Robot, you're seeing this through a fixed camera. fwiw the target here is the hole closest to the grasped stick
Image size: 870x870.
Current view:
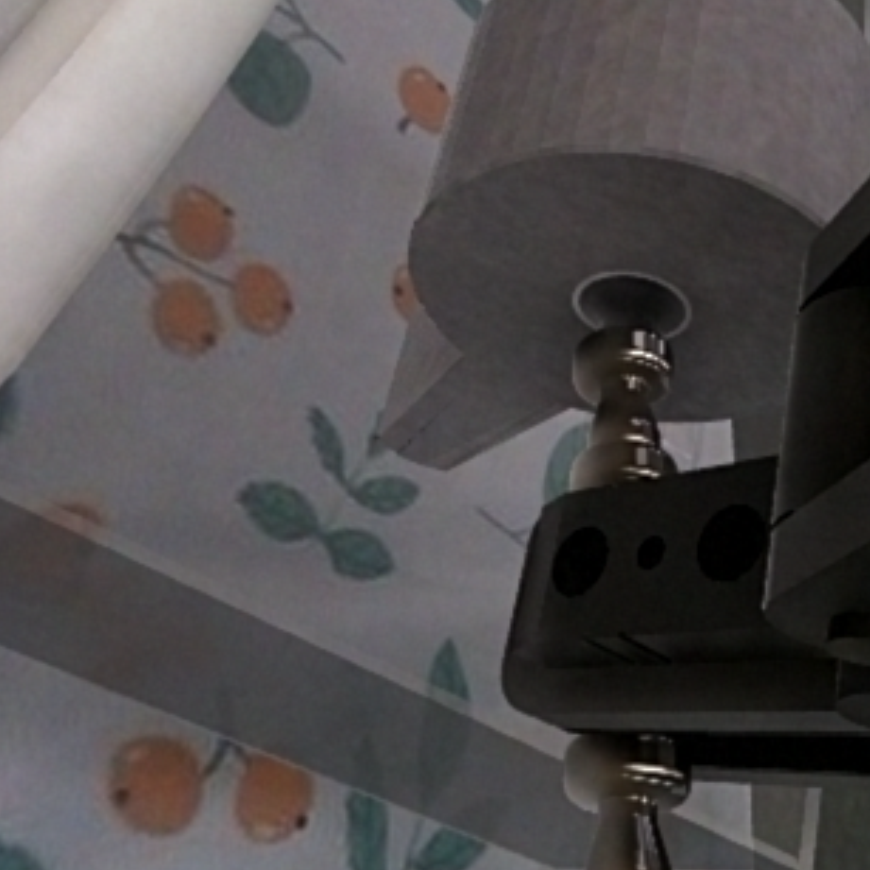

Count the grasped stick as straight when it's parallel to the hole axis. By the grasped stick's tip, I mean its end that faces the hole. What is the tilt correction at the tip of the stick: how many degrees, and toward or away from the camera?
5° toward the camera
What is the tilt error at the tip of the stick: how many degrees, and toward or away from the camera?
5° away from the camera
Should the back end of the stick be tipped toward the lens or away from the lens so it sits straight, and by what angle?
Away from the lens, 5°
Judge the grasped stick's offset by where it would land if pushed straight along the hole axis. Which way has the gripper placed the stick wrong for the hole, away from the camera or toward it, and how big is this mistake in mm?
Away from the camera, 4.2 mm.
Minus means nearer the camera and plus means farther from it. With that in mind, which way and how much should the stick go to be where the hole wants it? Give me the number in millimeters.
-4.2 mm
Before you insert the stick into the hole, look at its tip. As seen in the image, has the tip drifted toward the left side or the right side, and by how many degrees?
The left side, 8 degrees
